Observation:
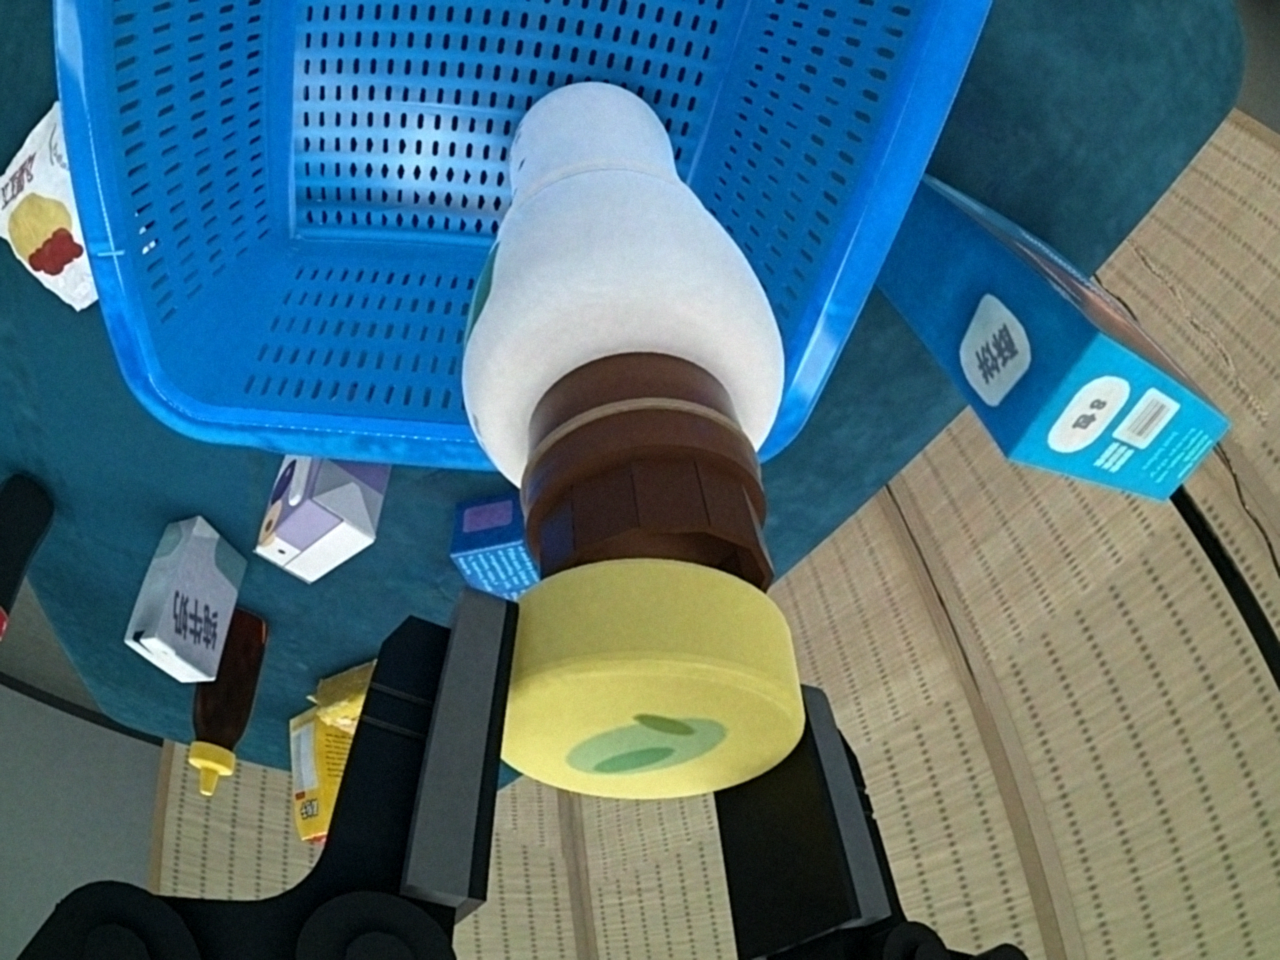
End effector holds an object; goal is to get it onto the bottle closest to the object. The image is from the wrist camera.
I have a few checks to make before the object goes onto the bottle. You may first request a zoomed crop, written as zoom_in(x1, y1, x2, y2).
zoom_in(410, 370, 900, 860)
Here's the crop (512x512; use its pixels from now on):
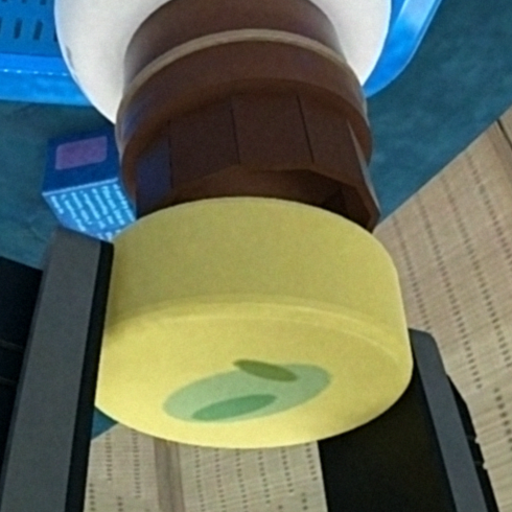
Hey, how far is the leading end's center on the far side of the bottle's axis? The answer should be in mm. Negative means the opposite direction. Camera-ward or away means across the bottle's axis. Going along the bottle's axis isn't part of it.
0
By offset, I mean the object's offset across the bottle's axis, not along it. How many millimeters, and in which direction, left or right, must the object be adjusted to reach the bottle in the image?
3 mm, right
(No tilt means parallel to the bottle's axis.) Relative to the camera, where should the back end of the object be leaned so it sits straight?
Away from the camera
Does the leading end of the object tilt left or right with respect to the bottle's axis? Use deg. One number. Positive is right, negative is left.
+6
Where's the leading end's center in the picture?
(243, 293)
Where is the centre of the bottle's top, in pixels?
(259, 238)
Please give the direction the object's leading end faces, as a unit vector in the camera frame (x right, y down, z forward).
[0.00, -0.65, 0.76]
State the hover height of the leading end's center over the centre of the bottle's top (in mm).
8
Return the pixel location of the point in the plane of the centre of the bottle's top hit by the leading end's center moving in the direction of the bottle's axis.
(236, 240)
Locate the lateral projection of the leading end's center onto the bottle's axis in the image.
(267, 291)
